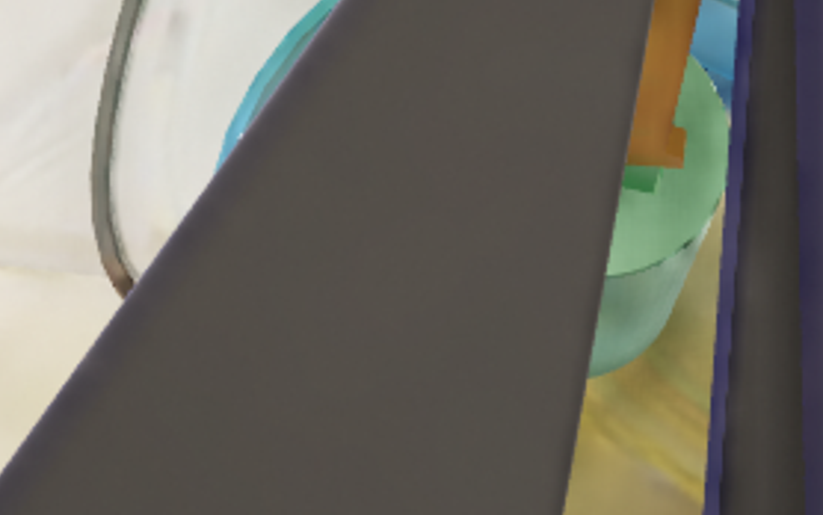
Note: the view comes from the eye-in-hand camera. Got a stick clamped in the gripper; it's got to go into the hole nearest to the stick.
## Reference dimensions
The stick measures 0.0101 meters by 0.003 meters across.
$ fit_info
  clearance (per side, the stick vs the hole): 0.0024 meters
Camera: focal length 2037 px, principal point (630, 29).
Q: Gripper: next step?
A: Roll the stick 9 degrees clockwise, as seen from its tail end. Shift the stick 4 mm to the left and 2 mm away from the viewer. Then push it straight in.
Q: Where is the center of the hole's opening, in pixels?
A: (594, 142)
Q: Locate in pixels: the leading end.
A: (633, 150)
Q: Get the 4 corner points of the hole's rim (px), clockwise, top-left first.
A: (530, 89), (675, 122), (658, 195), (512, 162)
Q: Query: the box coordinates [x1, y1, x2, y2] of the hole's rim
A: [512, 89, 675, 195]
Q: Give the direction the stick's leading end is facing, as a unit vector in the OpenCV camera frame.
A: [-0.05, 0.34, 0.94]
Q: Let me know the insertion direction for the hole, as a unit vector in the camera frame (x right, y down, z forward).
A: [-0.07, 0.33, 0.94]
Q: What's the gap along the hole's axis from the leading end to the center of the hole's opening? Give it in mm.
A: 6 mm
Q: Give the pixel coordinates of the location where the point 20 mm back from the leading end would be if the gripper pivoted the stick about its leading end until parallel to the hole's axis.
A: (650, 86)
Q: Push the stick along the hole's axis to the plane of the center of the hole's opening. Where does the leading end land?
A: (628, 167)
